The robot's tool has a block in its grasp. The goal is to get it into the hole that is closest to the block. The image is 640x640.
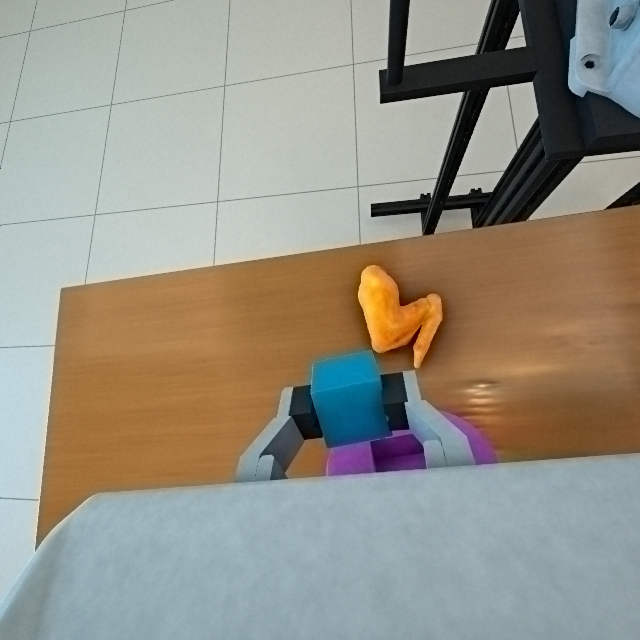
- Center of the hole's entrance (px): [405, 457]
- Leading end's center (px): [356, 423]
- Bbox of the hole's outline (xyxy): [369, 430, 450, 489]
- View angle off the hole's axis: 45.2°
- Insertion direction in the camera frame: [0.24, 0.91, 0.34]
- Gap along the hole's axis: 27 mm
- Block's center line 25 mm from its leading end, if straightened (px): [345, 377]
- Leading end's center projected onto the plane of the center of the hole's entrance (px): [368, 467]
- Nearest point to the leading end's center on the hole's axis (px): [396, 412]
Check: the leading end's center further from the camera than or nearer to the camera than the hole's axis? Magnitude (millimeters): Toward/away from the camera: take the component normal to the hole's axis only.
Nearer, 2 mm
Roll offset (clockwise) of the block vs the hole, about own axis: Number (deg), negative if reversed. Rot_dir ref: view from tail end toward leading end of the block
-1.1
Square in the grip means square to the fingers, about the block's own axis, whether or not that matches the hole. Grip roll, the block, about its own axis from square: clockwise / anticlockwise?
Anticlockwise
